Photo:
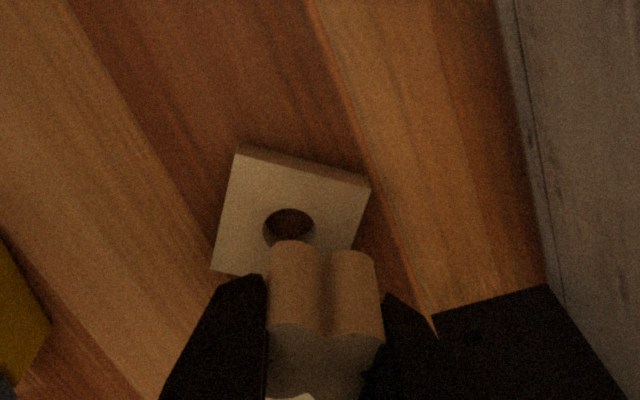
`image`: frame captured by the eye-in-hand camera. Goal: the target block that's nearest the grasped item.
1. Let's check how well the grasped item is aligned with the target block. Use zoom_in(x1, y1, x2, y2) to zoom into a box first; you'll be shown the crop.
zoom_in(190, 30, 560, 400)
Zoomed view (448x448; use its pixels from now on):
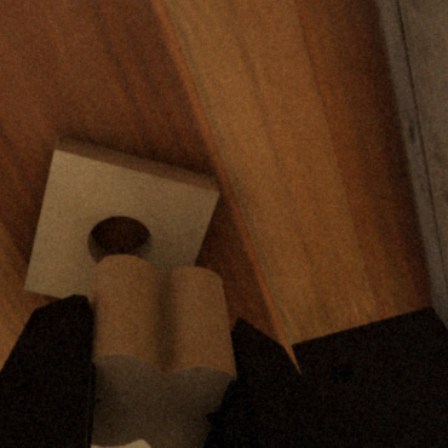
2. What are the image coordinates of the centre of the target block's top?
(118, 244)
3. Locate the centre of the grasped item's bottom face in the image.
(151, 305)
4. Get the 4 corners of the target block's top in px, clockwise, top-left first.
(54, 149), (223, 190), (173, 324), (21, 294)
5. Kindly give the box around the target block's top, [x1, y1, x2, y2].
[21, 149, 223, 324]
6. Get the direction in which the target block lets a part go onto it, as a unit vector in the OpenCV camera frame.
[-0.04, -0.48, 0.88]
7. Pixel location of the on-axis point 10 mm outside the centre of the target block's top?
(118, 266)
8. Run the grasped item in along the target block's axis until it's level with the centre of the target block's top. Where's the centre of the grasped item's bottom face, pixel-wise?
(147, 225)
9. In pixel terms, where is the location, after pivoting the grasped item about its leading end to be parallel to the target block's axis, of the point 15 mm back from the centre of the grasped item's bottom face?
(154, 355)
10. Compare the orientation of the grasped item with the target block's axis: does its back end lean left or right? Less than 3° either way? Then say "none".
none
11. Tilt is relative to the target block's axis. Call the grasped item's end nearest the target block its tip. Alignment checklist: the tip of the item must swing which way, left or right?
left
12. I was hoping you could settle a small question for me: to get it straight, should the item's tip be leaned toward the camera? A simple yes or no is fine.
No
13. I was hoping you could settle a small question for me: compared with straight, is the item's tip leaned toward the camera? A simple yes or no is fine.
Yes
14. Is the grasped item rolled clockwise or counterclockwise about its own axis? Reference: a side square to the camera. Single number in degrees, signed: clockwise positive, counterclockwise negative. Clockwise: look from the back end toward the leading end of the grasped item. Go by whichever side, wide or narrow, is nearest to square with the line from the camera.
13
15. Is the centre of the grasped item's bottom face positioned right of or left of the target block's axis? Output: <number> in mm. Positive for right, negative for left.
7
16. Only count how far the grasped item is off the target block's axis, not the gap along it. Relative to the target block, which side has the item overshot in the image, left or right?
Right
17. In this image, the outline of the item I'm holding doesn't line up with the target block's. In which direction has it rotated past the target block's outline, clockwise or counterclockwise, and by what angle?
Counterclockwise, 3°.
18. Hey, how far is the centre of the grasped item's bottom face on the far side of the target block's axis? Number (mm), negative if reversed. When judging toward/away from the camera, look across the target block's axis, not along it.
-6
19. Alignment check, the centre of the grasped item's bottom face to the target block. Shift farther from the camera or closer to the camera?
farther
